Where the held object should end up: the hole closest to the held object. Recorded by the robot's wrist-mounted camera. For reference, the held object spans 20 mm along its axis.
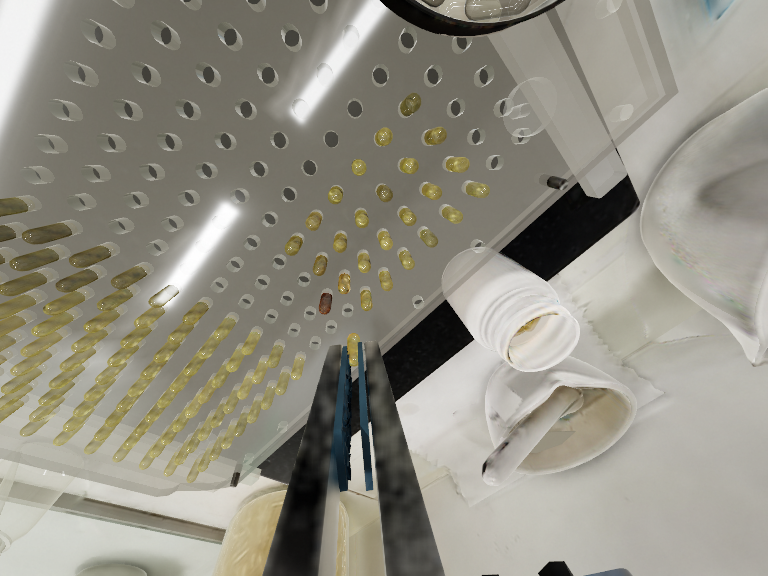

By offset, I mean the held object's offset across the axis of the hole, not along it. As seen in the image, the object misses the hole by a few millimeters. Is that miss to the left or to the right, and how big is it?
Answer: To the right, 3 mm
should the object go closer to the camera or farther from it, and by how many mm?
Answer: farther from the camera, 4 mm
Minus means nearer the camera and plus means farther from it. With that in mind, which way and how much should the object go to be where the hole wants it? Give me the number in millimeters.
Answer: +4 mm
